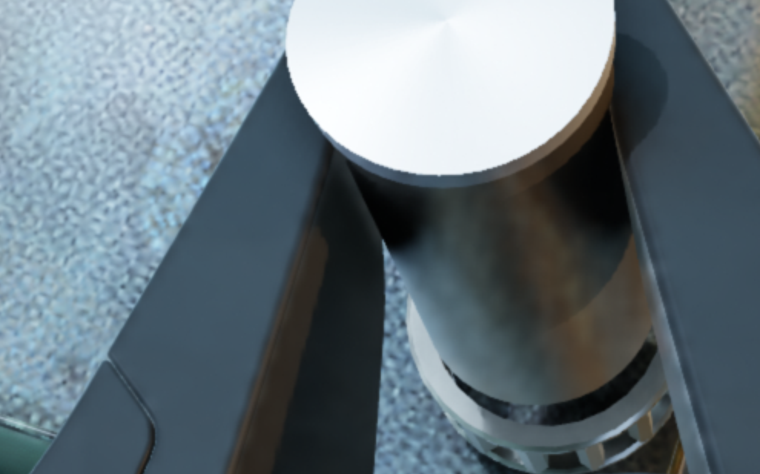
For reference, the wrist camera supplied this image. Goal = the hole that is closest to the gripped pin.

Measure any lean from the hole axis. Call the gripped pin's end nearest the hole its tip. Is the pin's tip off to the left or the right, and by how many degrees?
The right, 3°
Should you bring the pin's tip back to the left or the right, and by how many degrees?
The left, 3°
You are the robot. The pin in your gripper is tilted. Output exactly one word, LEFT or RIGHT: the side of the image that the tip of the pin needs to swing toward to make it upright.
LEFT
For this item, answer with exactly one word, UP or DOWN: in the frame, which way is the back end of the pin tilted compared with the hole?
UP
